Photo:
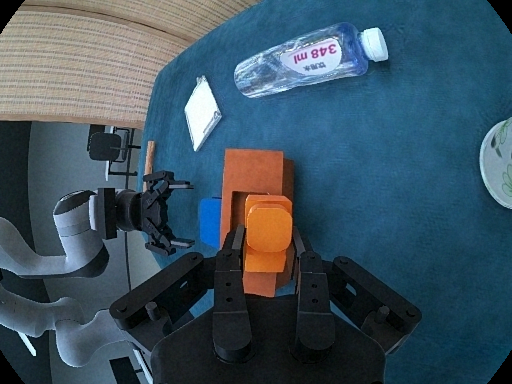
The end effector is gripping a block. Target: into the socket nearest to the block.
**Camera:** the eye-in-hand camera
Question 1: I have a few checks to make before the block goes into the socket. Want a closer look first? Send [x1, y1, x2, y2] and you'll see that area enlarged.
[200, 180, 340, 320]
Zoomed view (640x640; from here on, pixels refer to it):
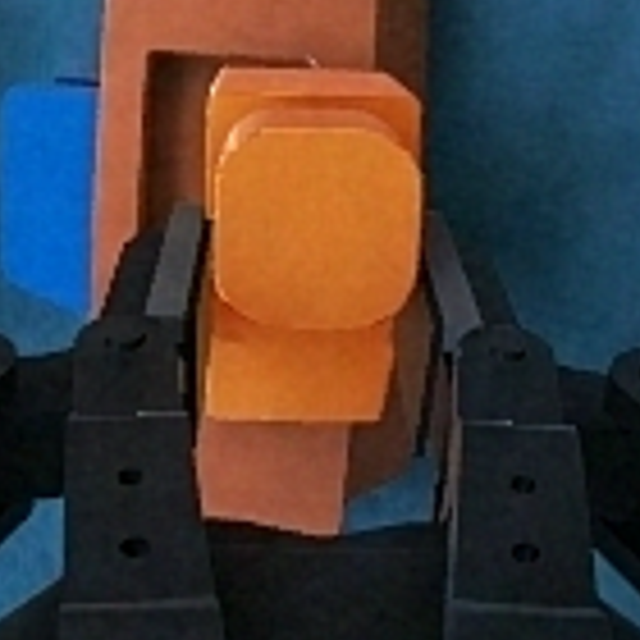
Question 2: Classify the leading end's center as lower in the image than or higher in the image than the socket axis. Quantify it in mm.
lower, 2 mm
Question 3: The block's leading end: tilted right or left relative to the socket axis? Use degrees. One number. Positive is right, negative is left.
-1
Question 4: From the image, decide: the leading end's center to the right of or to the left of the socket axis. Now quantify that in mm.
right, 15 mm
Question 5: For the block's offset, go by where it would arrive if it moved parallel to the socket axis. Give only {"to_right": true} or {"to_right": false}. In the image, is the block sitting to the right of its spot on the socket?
{"to_right": true}
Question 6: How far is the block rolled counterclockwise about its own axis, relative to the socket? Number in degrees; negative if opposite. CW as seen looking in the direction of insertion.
+1
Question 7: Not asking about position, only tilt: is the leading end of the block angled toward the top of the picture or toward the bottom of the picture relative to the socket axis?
up
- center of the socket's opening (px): (222, 217)
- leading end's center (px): (298, 232)
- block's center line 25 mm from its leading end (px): (303, 271)
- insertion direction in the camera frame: [0.02, 0.05, 1.00]
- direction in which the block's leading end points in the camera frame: [0.01, -0.08, 1.00]
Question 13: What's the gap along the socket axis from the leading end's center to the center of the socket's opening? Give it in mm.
Hard to tell when looking along the axis: probably 4 to 25 mm. A look from the side would settle it.
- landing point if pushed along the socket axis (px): (297, 227)
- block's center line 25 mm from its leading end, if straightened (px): (302, 252)
